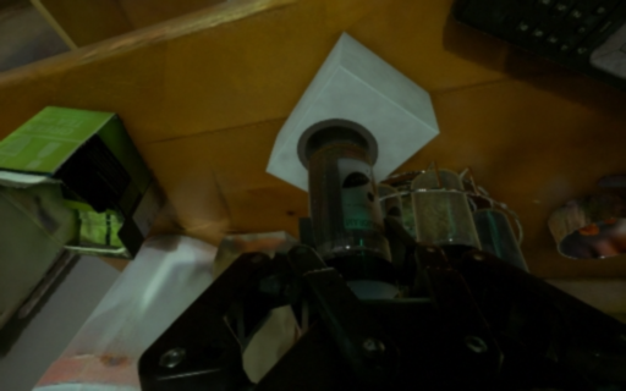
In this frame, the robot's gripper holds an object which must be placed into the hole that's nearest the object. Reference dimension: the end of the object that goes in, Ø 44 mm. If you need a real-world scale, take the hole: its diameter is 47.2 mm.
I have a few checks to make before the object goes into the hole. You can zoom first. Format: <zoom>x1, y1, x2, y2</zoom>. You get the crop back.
<zoom>260, 110, 530, 380</zoom>
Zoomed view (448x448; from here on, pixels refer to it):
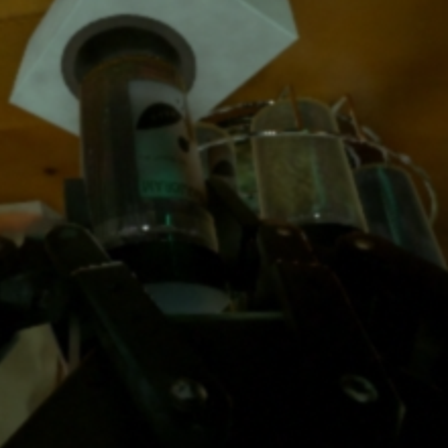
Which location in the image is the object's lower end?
(130, 90)
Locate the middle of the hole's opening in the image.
(127, 72)
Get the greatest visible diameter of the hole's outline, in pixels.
109 px
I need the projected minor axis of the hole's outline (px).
84 px
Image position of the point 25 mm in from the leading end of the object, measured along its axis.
(136, 138)
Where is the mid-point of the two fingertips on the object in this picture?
(142, 203)
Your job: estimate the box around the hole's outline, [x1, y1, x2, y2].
[73, 26, 182, 110]
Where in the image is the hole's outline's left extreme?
(73, 67)
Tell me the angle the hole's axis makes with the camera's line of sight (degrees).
40 degrees
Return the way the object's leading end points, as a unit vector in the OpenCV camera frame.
[-0.03, -0.80, 0.60]
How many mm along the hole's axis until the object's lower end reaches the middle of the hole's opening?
11.4 mm
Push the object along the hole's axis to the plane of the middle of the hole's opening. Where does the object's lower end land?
(132, 73)
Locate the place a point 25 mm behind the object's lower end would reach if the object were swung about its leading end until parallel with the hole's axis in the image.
(126, 134)
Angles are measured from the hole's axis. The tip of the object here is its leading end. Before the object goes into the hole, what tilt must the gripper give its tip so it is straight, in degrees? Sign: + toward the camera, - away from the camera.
-4°
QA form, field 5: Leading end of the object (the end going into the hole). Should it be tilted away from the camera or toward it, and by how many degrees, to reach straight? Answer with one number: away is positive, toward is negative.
4°
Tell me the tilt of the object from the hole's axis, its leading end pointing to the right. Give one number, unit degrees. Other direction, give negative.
-9
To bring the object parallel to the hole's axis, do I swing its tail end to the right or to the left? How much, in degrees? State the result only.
left, 9 degrees
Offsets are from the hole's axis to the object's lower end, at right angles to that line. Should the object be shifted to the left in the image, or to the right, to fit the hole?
It should be shifted to the left.
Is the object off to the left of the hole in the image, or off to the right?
It's off to the right.
